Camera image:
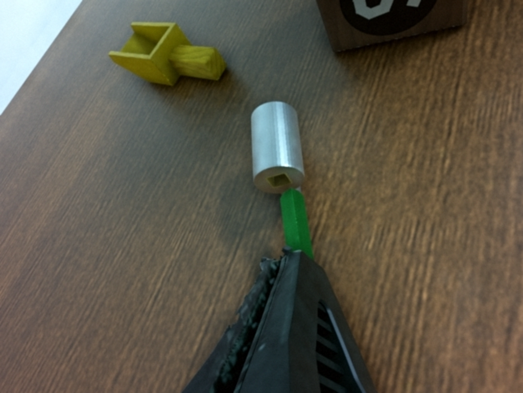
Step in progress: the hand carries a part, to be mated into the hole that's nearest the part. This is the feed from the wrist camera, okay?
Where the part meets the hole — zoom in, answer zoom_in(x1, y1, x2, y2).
zoom_in(230, 150, 360, 280)
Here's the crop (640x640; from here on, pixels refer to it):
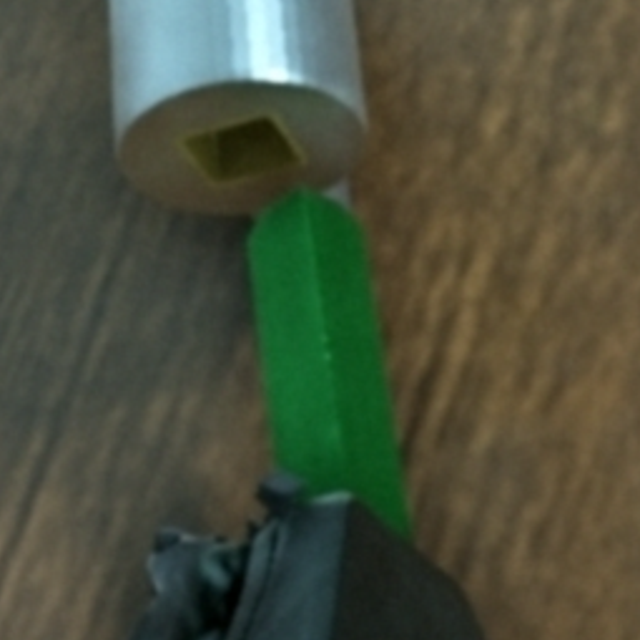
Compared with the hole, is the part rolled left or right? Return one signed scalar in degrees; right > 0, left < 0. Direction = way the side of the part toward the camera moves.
-27
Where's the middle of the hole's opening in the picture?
[241, 150]
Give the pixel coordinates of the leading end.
[300, 203]
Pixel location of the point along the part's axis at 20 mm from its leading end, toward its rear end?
[337, 468]
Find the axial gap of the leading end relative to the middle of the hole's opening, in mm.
5.0 mm
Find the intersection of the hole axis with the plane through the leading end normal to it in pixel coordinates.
[246, 210]
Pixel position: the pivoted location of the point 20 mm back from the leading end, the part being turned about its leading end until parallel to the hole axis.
[325, 468]
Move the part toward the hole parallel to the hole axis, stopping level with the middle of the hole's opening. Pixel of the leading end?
[294, 144]
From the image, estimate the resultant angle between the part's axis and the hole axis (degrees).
2°
